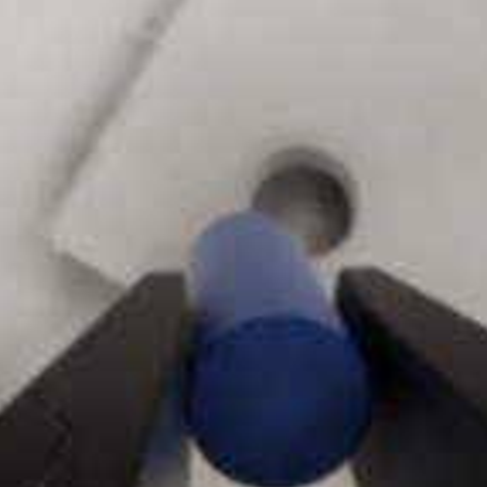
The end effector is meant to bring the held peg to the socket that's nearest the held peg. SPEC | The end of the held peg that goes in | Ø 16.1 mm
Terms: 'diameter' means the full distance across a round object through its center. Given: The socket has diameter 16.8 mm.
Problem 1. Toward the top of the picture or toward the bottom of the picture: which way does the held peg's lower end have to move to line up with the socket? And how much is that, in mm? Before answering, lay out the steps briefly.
Bottom at (247, 271), socket at (301, 202)
Gap along the axis ≈ 17.6 mm
Pushed straight in, it lands at (250, 284)
Its miss has a component of 81.2 px toward the bottom of the picture
Scale that way ≈ 6.73 px/mm
Offset = 81.2 / 6.73 = 12.1 mm
Final answer: 12.1 mm up

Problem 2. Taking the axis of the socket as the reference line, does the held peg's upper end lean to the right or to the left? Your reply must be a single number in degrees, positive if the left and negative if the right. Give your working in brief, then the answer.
Bottom at (247, 271)
30 mm back along its center line: (264, 340)
If it were straight, that would be at (237, 241)
The difference has a component of 25.8 px to the right
At about 9.77 px/mm, that's 25.8 / 9.77 = 2.6 mm
Its upper end leans asin(2.6 / 30) = 5° that way, so its bottom points to the left
Final answer: -5

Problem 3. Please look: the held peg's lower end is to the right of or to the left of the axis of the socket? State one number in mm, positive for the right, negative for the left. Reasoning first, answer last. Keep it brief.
Bottom at (247, 271), socket at (301, 202)
Gap along the axis ≈ 17.6 mm
Pushed straight in, it lands at (250, 284)
Its miss has a component of 52.0 px to the left
Scale that way ≈ 6.78 px/mm
Offset = 52.0 / 6.78 = 7.7 mm
Final answer: -7.7

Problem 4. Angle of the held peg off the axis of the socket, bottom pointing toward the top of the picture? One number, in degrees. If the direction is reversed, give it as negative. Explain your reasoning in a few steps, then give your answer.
Bottom at (247, 271)
30 mm back along its center line: (264, 340)
If it were straight, that would be at (237, 241)
The difference has a component of 97.6 px toward the bottom of the picture
At about 9.74 px/mm, that's 97.6 / 9.74 = 10.0 mm
Its upper end leans asin(10.0 / 30) = 19° that way, so its bottom points toward the top of the picture
Final answer: 19

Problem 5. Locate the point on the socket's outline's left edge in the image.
(244, 203)

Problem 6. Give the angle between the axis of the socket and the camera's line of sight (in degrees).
10

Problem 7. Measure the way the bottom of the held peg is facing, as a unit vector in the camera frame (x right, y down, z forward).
[0.00, -0.20, 0.98]
